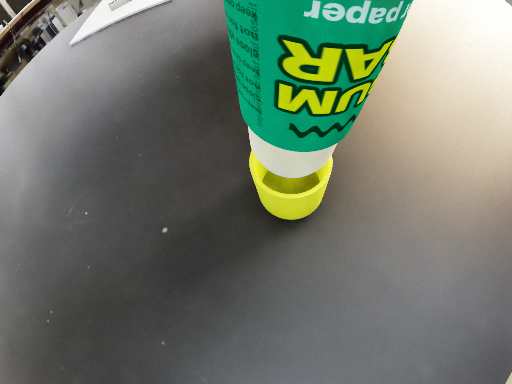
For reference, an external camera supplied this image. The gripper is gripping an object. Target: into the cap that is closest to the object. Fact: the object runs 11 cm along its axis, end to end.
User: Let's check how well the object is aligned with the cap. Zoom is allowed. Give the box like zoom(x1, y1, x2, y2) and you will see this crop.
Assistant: zoom(140, 0, 450, 310)
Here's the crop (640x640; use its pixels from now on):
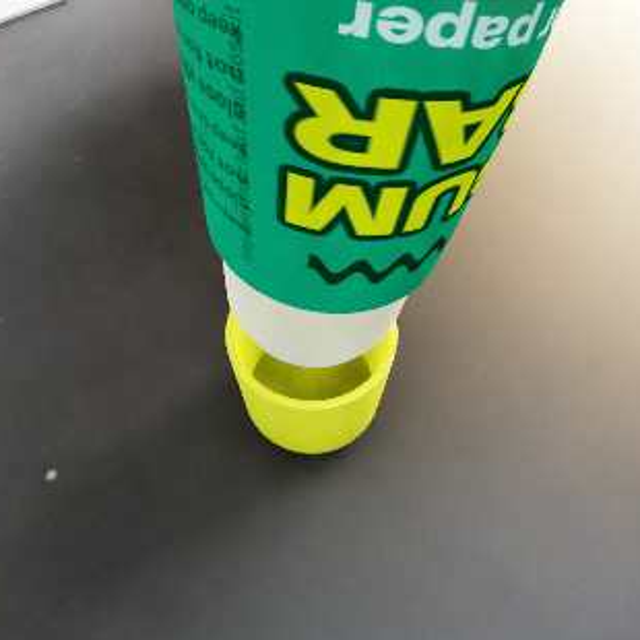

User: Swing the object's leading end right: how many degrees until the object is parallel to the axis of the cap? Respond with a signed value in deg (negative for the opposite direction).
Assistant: 5

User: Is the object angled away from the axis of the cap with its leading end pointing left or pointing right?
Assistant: left

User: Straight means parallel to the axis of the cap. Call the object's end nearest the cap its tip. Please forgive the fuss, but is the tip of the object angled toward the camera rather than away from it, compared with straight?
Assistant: No

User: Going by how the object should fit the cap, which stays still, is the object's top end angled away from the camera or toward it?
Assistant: The top end is angled 5 degrees toward the camera.
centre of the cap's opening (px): [311, 328]
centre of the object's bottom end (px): [311, 298]
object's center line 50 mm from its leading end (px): [356, 22]
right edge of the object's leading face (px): [386, 301]
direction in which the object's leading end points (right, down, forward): [0.04, 0.30, 0.95]
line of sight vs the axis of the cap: 30 degrees
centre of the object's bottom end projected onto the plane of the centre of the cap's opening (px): [312, 324]
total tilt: 7 degrees
